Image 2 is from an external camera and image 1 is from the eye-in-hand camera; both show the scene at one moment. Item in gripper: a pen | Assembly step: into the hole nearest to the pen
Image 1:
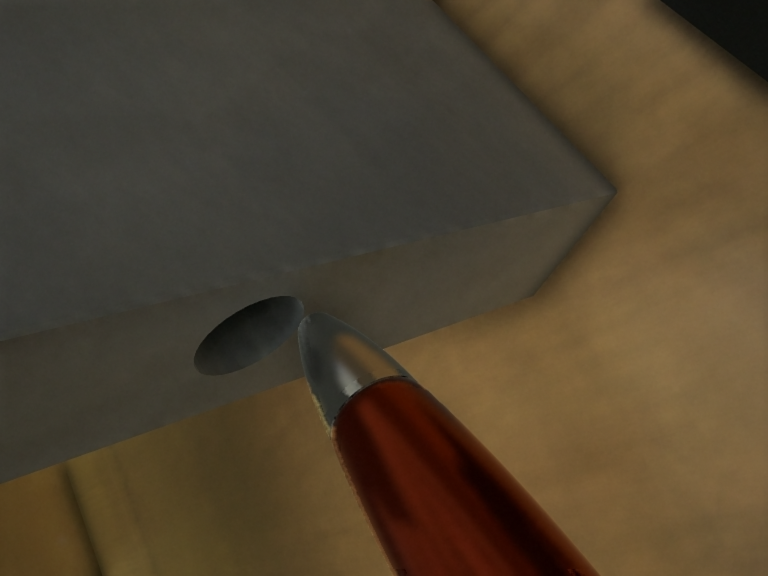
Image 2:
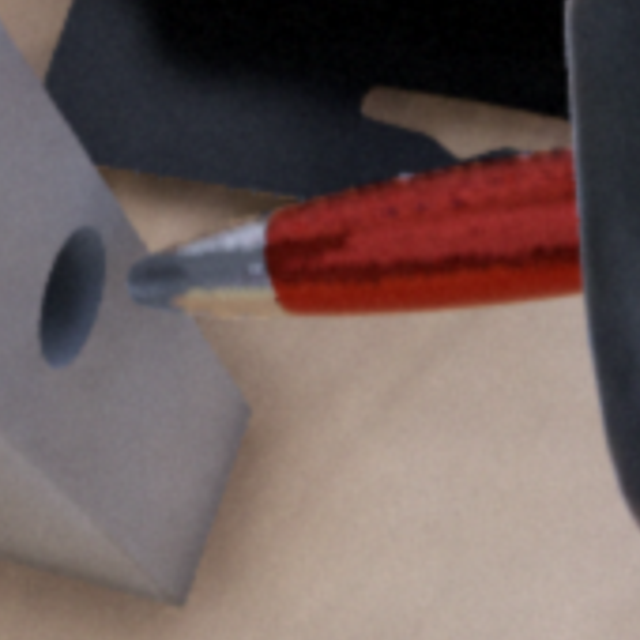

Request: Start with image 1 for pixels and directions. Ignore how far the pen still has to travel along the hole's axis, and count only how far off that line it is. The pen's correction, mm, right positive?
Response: -6 mm
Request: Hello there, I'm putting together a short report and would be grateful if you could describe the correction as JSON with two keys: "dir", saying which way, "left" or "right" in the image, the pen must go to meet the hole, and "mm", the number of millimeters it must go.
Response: {"dir": "left", "mm": 6}
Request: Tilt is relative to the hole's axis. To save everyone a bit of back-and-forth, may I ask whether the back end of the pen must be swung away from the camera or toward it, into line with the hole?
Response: Away
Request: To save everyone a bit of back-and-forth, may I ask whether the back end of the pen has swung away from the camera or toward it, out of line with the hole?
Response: Toward
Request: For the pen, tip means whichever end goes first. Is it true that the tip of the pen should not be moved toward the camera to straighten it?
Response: No
